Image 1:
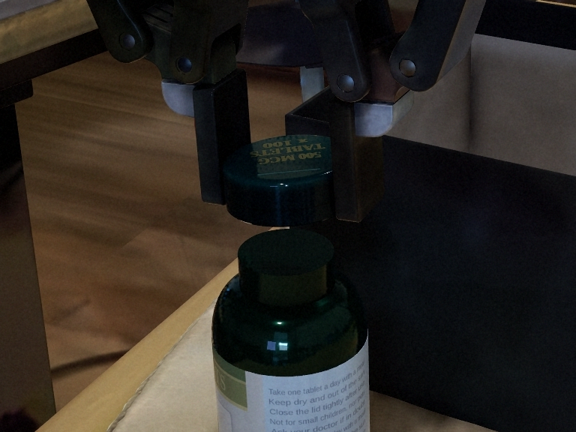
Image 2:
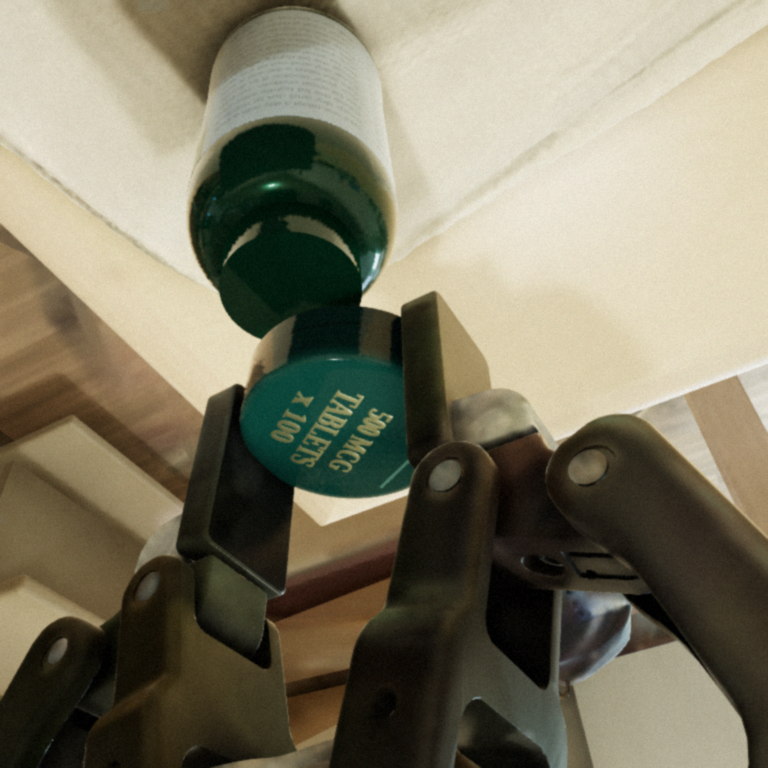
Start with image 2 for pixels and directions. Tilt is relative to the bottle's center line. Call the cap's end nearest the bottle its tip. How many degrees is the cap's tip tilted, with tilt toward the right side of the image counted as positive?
5°
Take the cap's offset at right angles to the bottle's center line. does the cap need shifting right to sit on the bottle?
no
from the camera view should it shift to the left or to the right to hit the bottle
to the left
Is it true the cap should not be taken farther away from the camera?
Yes
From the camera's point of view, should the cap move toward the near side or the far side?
Toward the near side.
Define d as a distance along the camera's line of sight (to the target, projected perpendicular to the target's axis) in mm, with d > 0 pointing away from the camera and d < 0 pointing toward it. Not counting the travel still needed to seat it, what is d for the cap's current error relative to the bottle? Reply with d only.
3.7
